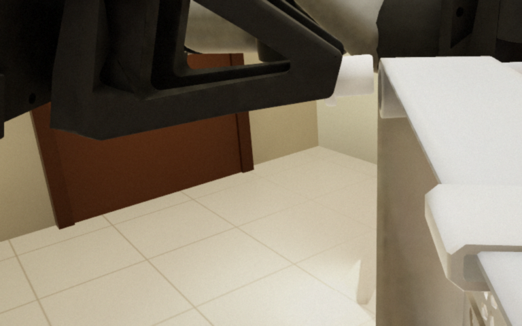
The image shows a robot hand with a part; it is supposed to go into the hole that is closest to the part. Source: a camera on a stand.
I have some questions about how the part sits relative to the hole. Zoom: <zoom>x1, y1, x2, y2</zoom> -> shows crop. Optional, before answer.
<zoom>310, 0, 430, 120</zoom>
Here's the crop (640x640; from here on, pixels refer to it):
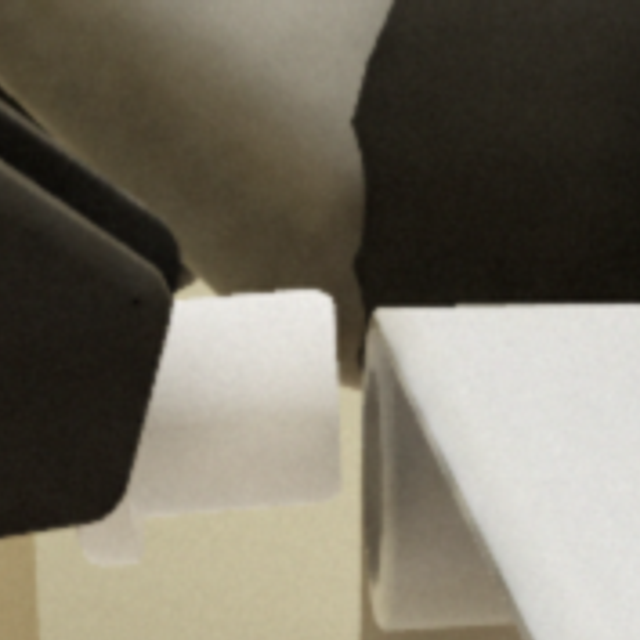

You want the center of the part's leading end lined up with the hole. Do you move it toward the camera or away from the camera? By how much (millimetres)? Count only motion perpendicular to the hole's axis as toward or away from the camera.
Hard to tell from this view: somewhere between 6.0 mm toward and 7.0 mm away. A closer look or another angle would help.

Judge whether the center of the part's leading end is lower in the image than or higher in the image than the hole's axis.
higher

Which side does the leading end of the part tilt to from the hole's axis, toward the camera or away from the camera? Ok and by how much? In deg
toward, 3°

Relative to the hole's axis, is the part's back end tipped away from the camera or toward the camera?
away
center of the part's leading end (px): (337,395)
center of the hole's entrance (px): (374,479)
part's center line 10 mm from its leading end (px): (172,408)
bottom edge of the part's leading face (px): (342,501)
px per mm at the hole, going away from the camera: 1.2
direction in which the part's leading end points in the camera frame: [0.98, -0.05, -0.21]
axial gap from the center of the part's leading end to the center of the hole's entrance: 2.2 mm
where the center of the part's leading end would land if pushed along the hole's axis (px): (374,393)
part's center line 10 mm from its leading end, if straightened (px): (172,404)
